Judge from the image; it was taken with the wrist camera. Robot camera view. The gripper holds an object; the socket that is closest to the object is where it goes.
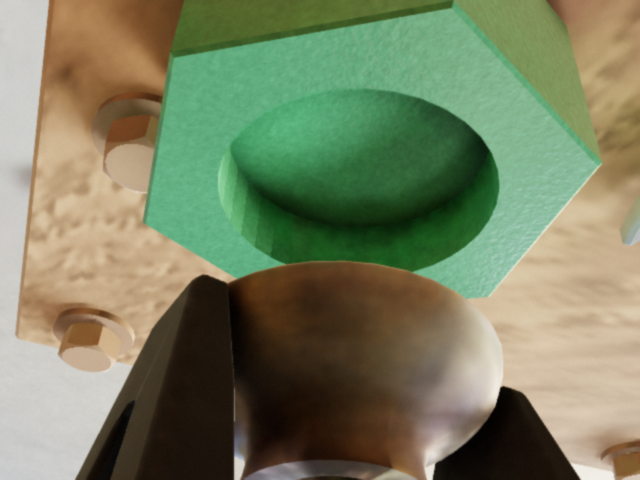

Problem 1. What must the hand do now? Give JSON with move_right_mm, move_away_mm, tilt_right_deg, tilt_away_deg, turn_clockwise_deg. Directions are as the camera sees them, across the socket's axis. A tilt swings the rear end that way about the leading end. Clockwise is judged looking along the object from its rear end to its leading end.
{"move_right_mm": 2.2, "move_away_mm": 1.8, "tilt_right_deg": -1, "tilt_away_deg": 1, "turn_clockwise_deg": 0}
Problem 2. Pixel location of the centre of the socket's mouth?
(357, 197)
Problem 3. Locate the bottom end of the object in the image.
(337, 351)
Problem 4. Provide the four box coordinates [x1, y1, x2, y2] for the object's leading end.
[180, 252, 498, 423]
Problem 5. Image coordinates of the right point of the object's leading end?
(495, 355)
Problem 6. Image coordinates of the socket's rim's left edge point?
(218, 193)
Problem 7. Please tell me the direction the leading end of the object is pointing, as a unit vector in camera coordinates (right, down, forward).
[0.04, -0.76, 0.64]
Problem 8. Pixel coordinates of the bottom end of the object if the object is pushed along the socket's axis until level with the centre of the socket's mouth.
(343, 189)
